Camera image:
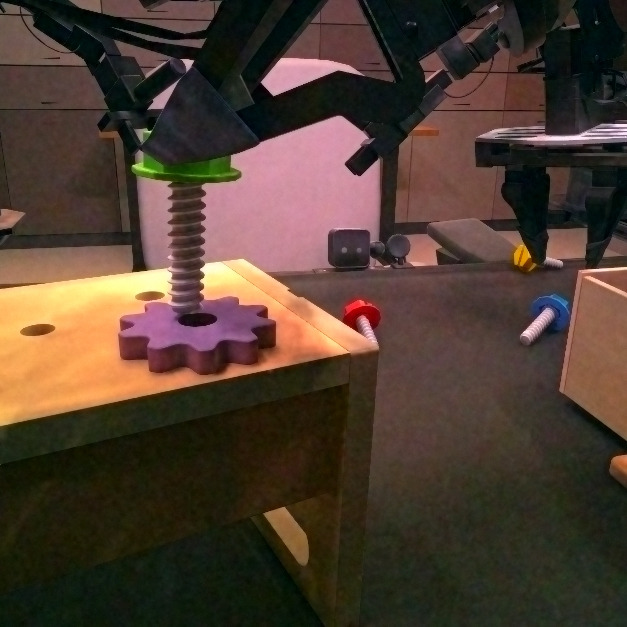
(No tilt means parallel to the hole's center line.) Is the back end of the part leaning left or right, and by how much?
Right, 4°
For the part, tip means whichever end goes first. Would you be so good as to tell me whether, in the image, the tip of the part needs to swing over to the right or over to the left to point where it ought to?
It needs to swing 4° over to the right.
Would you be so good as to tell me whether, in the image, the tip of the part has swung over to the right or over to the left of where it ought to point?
It has swung 4° over to the left.
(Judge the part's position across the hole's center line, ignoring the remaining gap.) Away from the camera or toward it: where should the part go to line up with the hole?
Toward it
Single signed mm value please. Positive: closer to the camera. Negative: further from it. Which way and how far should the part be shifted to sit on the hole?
4
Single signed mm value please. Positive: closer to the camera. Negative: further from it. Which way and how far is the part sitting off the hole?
-4
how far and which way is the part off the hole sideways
3 mm left
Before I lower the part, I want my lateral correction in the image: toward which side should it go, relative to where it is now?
The right.
